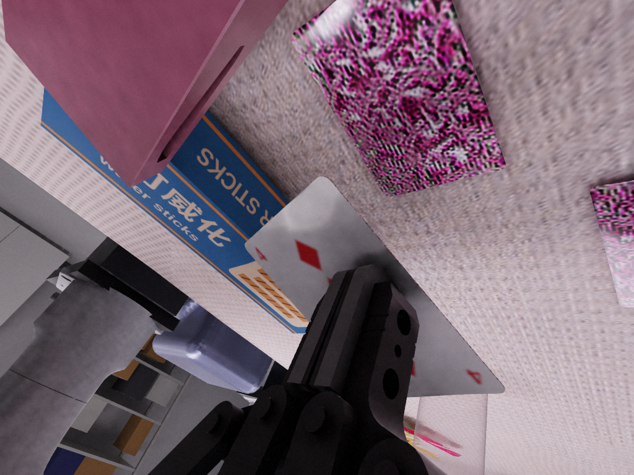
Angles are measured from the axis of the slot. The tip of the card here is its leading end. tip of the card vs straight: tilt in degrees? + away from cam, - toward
+7°

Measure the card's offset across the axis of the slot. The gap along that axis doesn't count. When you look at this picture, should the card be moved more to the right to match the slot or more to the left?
left

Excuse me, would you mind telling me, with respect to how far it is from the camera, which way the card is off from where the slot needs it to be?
Too far from the camera

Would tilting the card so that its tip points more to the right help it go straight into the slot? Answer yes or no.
yes

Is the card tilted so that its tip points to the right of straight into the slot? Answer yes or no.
no

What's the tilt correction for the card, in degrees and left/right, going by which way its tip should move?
5° right
